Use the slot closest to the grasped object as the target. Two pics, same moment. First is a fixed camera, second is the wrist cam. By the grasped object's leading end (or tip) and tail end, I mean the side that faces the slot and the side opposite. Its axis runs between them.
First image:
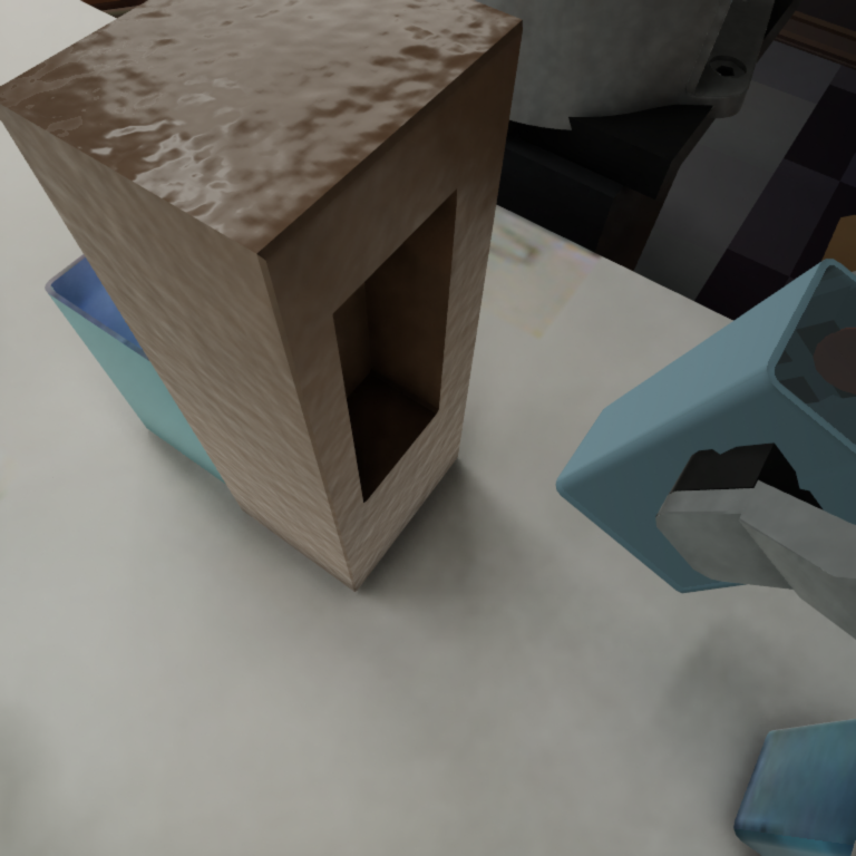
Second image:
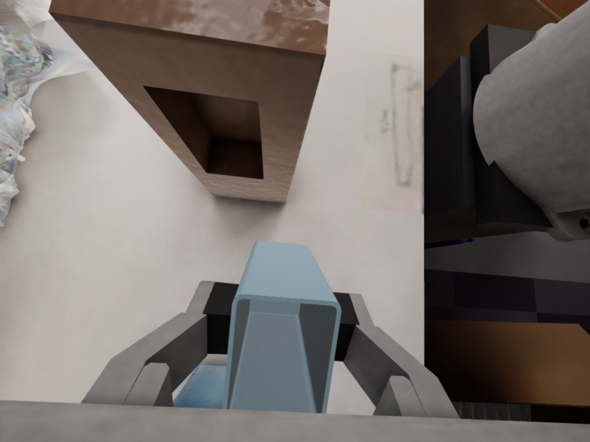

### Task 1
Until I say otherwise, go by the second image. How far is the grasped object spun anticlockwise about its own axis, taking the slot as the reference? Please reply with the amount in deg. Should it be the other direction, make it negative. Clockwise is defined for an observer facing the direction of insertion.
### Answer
-1

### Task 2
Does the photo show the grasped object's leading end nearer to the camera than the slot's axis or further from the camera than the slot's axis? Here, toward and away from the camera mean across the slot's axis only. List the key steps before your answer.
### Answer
The second image: leading end at [284, 260], slot at [224, 148]
The first image: leading end at [661, 393], slot at [401, 376]
Let g be the gap along the axis, d the offset away from the second image's camera, and s the offset to the right in the second image
s ≈ 29.3 mm
In the second image it looks 38.3 mm out along the axis: 0.92 g + 0.39 d - 0.06 s = 38.3
In the first image it looks -23.9 mm across the axis (down is positive): 0.54 d - 0.84 s = -23.9
Solving: g = 43.0 mm, d = 1.3 mm
Final answer: further

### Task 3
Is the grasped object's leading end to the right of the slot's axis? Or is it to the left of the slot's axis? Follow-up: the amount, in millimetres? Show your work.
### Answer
Leading end at [284, 260], slot at [224, 148]
Gap along the axis ≈ 42.9 mm
Pushed straight in, it lands at [293, 160]
Its miss has a component of 70.7 px to the right
Scale that way ≈ 2.42 px/mm
Offset = 70.7 / 2.42 = 29.2 mm
Final answer: 29.2 mm right

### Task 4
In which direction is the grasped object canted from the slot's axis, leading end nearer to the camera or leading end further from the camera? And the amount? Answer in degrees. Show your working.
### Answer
If it were straight, the grasped object would be seen about 90° from end-on
It's seen about 107° from end-on
Its tail end leans 107 - 90 = 17° further from the camera, so its leading end points nearer to the camera
Final answer: 17 deg nearer

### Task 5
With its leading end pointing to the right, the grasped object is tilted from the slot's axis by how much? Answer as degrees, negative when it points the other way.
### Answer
-1

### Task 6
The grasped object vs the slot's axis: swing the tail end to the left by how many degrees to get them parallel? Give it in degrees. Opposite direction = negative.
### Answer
1
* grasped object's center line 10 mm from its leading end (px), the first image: [699, 424]
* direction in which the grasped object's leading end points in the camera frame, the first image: [-0.77, -0.63, 0.00]
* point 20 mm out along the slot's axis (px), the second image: [217, 195]
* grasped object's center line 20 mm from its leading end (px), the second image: [279, 307]
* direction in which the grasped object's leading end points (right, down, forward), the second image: [0.12, -0.98, -0.13]
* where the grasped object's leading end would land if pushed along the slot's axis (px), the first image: [480, 295]
